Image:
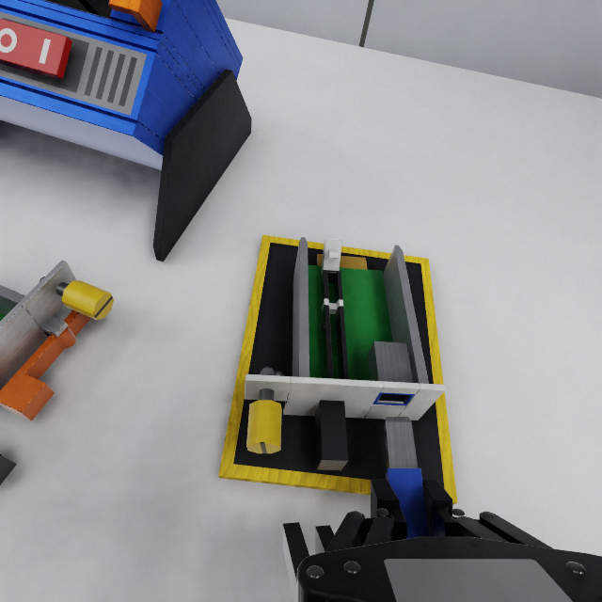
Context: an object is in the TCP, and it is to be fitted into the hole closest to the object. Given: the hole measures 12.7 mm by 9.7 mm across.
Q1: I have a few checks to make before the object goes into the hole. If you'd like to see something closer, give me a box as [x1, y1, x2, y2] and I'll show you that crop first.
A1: [320, 370, 490, 540]
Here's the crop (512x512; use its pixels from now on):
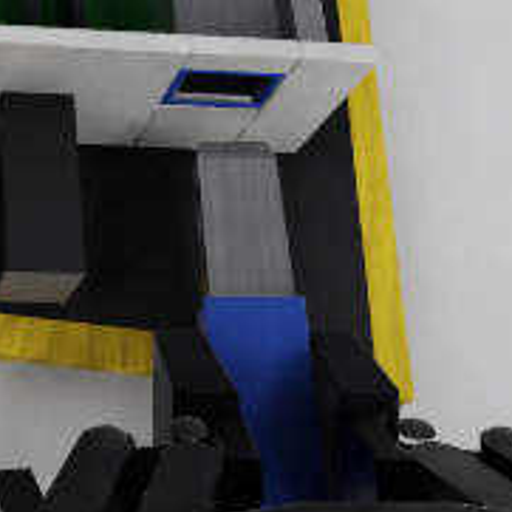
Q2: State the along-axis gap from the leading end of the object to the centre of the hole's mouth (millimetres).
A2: 9 mm
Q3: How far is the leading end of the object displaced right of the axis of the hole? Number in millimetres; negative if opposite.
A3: 0
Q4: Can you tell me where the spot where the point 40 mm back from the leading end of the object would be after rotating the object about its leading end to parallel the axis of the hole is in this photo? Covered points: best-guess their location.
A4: (271, 432)
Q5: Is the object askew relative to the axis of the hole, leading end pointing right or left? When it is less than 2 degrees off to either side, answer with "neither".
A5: neither
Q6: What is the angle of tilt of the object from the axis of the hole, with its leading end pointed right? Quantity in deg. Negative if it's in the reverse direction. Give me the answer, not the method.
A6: 1
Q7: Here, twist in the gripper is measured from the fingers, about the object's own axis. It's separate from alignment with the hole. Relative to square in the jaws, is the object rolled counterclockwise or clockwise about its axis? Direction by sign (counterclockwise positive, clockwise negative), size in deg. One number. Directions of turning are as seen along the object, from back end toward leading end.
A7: 6
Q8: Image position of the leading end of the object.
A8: (231, 148)
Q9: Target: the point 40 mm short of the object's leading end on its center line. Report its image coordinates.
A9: (264, 435)
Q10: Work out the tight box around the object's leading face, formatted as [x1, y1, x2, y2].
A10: [193, 139, 270, 157]
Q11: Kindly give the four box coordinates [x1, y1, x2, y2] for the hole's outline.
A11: [172, 74, 273, 105]
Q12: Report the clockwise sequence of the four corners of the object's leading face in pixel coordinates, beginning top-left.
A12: (196, 140), (270, 139), (265, 155), (193, 157)
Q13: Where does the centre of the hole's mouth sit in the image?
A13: (222, 90)
